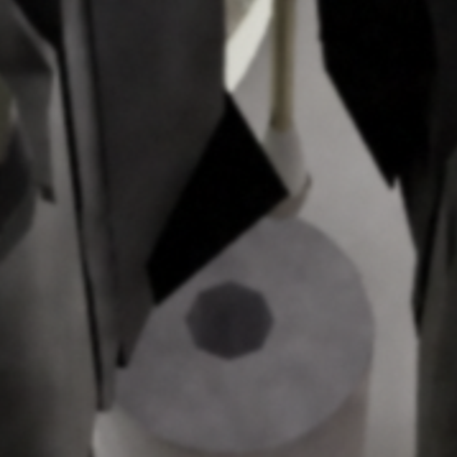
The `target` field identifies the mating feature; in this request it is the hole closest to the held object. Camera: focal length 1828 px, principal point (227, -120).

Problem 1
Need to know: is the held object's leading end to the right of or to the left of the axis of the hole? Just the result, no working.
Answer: Right
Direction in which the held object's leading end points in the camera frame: [0.01, 0.72, 0.70]
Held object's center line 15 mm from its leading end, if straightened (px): (281, 110)
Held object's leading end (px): (279, 209)
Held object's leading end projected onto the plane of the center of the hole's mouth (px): (278, 279)
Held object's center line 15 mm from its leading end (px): (281, 108)
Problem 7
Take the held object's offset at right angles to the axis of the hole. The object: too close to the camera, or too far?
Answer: Too far
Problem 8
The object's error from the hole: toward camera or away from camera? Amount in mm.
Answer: Away from camera, 5 mm.
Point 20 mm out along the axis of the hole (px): (227, 199)
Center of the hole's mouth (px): (229, 320)
